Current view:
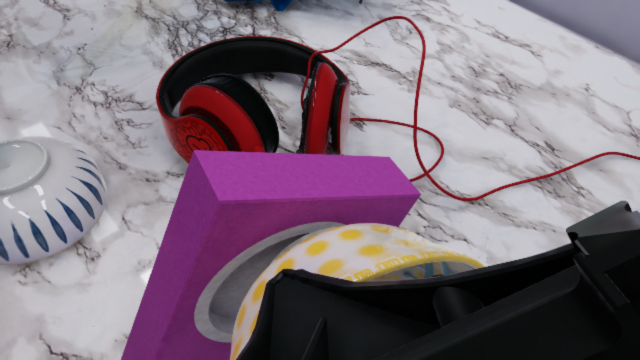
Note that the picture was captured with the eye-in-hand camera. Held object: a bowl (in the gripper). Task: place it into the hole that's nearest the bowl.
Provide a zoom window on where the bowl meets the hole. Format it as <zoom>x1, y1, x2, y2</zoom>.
<zoom>170, 50, 480, 360</zoom>
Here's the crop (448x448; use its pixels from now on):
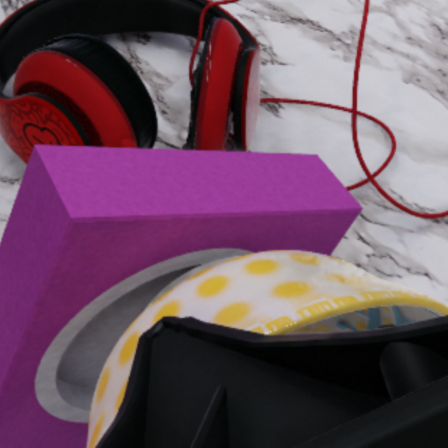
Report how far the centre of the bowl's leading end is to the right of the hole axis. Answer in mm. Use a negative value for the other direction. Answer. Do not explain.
18.0
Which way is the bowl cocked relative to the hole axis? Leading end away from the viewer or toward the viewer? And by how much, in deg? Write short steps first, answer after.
If it were straight, the bowl would be seen about 62° from end-on
It's seen about 56° from end-on
Its back end leans 62 - 56 = 6° toward the viewer, so its leading end points away from the viewer
Final answer: away, 6°
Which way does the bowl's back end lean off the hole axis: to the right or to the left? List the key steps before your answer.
Leading end at (210, 314)
10 mm back along its center line: (222, 336)
If it were straight, that would be at (224, 337)
The difference has a component of 1.2 px to the left
At about 3.1 px/mm, that's 1.2 / 3.1 = 0.4 mm
Its back end leans asin(0.4 / 10) = 2° that way, so its leading end points to the right
Final answer: left
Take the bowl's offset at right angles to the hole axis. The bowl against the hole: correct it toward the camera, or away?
away
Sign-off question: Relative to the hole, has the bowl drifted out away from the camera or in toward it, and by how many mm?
In toward the camera, 10.1 mm
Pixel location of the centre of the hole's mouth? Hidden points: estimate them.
(164, 341)
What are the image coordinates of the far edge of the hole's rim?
(190, 381)
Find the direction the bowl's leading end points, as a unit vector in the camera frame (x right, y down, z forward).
[-0.41, -0.62, 0.67]
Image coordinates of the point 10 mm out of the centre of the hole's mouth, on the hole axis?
(176, 365)
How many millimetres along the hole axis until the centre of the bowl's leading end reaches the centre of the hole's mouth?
5.3 mm
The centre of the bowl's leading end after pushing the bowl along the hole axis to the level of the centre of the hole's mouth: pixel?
(203, 302)
